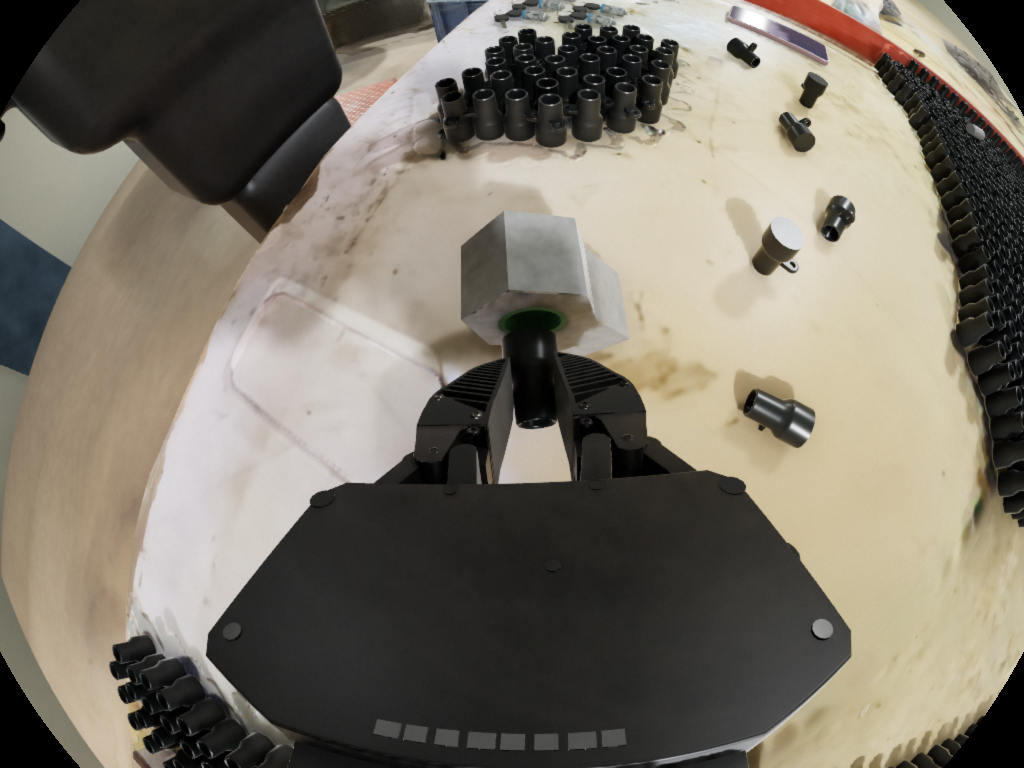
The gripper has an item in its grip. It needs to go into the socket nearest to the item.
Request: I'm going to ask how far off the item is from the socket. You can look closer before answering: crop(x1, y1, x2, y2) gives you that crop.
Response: crop(430, 260, 620, 450)
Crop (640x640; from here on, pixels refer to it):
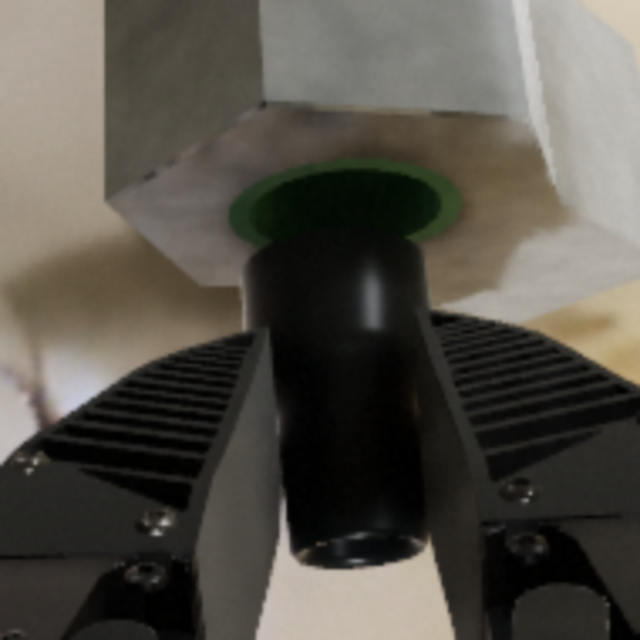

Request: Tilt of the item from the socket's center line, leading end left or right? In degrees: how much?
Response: 1° left

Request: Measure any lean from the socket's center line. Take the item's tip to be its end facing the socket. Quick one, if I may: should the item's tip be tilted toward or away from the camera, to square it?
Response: Toward

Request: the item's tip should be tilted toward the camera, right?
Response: yes

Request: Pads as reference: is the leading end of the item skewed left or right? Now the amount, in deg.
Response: 2° left

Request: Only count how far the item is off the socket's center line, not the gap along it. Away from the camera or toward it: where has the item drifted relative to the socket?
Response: Away from it

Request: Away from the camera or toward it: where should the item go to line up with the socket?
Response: Toward it
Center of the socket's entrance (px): x=345, y=212
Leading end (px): x=333, y=270
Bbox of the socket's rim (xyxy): [249, 169, 440, 250]
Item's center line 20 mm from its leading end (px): x=346, y=402
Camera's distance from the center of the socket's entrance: 18.8 cm
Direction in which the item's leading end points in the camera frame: [-0.07, -0.94, 0.34]
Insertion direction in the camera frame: [-0.05, -0.96, 0.28]
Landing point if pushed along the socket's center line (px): x=330, y=230
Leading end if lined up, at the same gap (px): x=348, y=253
